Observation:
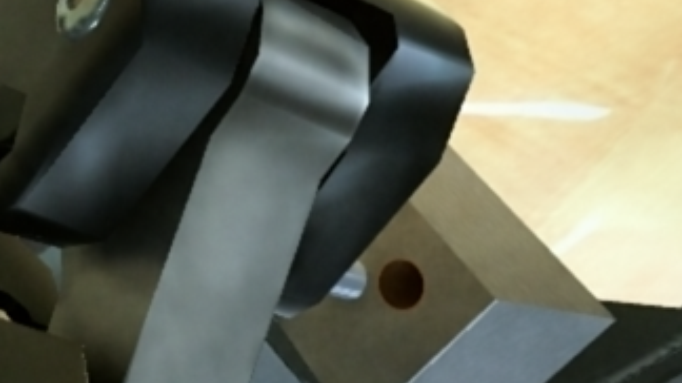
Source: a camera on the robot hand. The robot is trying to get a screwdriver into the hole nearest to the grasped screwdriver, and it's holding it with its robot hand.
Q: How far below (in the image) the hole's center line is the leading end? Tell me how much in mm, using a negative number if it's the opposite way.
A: 1

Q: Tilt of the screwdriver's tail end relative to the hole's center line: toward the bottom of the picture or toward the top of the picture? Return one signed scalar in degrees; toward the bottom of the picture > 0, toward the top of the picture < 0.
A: -4

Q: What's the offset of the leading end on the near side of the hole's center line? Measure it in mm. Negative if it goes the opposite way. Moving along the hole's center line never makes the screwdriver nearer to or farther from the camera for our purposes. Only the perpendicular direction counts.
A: 2

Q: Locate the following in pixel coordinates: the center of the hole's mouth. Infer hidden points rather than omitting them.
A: [400, 284]

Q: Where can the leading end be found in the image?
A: [351, 279]

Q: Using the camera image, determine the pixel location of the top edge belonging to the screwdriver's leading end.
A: [354, 258]

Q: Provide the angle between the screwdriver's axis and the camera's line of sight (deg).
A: 40°

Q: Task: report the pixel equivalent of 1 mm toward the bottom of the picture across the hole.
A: 4.9

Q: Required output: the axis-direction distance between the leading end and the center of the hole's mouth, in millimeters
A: 21 mm

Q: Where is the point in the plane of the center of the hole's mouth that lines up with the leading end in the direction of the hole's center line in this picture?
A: [409, 288]
